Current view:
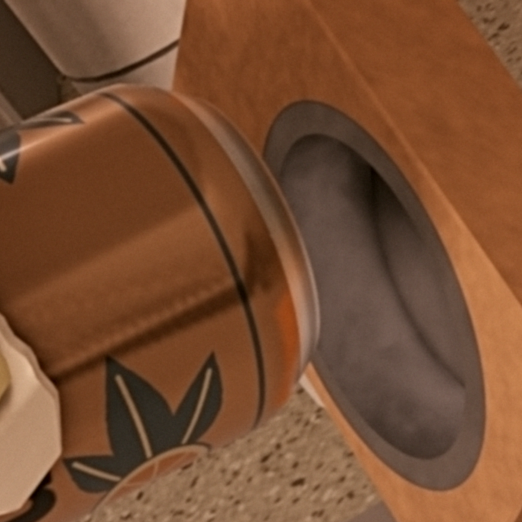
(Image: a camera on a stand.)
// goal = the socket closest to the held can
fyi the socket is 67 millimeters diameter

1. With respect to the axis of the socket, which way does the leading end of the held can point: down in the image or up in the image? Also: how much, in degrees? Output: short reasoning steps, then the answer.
Leading end at (239, 231)
30 mm back along its center line: (91, 300)
If it were straight, that would be at (88, 291)
The difference has a component of 9.3 px down in the image
At about 5.83 px/mm, that's 9.3 / 5.83 = 1.6 mm
Its tail end leans asin(1.6 / 30) = 3° that way, so its leading end points up in the image
=> Up, 3 deg

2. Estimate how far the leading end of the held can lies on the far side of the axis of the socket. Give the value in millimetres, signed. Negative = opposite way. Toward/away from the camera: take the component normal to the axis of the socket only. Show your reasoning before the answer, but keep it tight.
Leading end at (239, 231), socket at (366, 298)
Gap along the axis ≈ 27.7 mm
Pushed straight in, it lands at (371, 180)
Its miss has a component of 49.4 px towards the camera
Scale that way ≈ 2.22 px/mm
Offset = 49.4 / 2.22 = 22.3 mm
=> -22.3
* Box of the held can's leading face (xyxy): [163, 90, 323, 368]
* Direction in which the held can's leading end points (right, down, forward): [0.83, -0.40, 0.39]
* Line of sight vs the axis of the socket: 66 deg
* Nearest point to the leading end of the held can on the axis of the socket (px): (241, 350)
